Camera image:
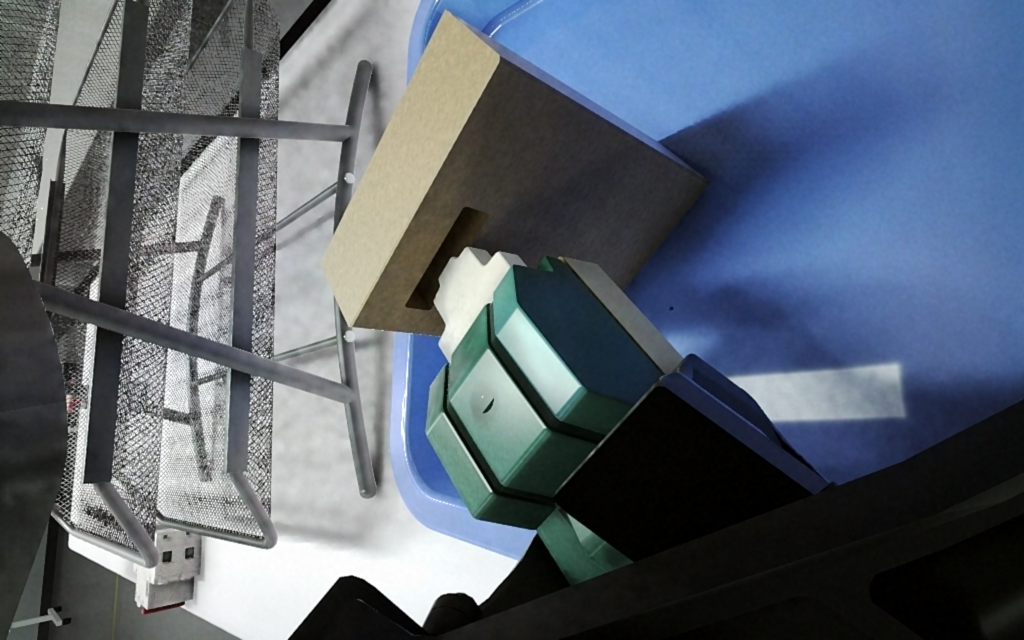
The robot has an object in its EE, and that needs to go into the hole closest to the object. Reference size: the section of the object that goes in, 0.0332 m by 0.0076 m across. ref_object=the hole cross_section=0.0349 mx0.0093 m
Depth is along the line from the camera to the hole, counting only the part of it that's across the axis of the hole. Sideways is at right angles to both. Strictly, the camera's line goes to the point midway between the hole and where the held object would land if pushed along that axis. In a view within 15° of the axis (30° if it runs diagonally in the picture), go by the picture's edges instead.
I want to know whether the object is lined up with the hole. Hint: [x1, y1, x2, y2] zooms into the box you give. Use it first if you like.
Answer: [220, 80, 630, 490]
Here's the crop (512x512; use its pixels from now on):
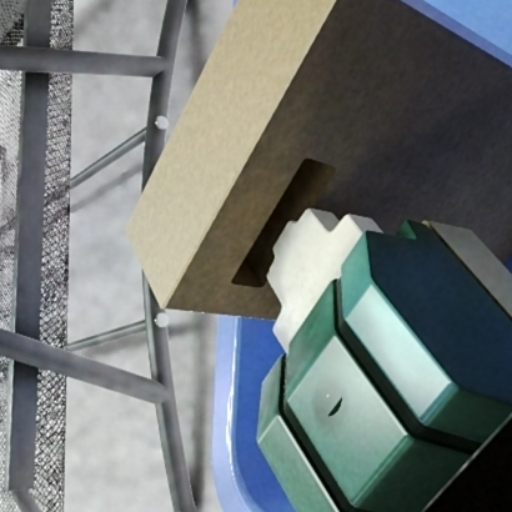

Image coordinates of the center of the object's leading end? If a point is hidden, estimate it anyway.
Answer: (292, 235)

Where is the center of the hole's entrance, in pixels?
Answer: (282, 227)

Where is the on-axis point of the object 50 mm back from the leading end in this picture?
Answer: (410, 405)

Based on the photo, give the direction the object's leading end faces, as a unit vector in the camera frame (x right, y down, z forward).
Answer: [-0.50, -0.68, 0.54]

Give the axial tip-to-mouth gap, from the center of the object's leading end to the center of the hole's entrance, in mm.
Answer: 1 mm

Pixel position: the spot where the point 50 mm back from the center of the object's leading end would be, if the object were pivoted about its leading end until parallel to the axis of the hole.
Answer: (406, 402)

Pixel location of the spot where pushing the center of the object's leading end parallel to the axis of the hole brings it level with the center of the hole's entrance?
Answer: (290, 232)

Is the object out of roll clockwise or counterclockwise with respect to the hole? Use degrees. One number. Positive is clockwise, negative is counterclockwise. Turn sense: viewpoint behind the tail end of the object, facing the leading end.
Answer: -1

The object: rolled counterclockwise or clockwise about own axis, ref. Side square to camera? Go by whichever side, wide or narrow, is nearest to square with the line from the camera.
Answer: counterclockwise

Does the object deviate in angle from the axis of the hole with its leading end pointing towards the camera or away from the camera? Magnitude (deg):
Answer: towards, 2°

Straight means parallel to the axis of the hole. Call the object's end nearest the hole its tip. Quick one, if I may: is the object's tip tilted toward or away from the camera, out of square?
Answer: Toward

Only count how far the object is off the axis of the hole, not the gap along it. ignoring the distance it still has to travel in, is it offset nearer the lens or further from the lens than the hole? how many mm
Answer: further from the lens, 3 mm

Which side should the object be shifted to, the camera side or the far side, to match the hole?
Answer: The camera side, 3 mm.
